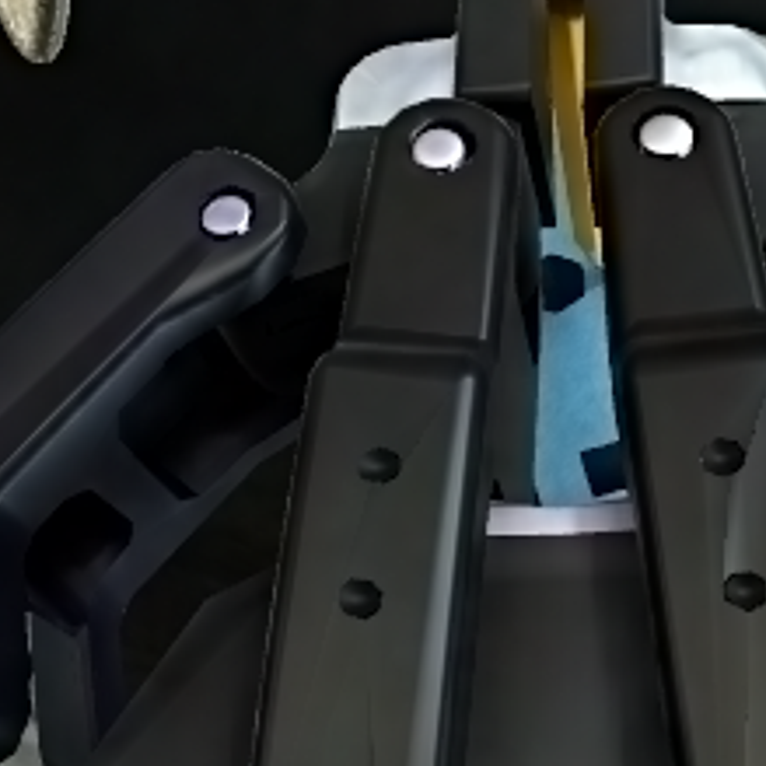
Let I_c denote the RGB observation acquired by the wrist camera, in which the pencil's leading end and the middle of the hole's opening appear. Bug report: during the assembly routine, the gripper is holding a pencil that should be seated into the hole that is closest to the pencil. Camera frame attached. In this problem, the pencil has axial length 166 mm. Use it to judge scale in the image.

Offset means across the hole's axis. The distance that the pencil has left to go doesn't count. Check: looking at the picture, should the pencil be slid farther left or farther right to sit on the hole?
Farther left
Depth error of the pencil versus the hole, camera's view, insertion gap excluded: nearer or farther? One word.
farther
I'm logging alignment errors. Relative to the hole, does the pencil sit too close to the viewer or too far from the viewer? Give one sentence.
It sits too far from the viewer.
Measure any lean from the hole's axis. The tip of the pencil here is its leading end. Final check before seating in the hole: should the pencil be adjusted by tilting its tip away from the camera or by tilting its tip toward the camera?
It should be adjusted by tilting its tip 6° toward the camera.
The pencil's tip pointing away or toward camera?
away
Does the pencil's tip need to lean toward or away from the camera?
It needs to lean toward the camera.
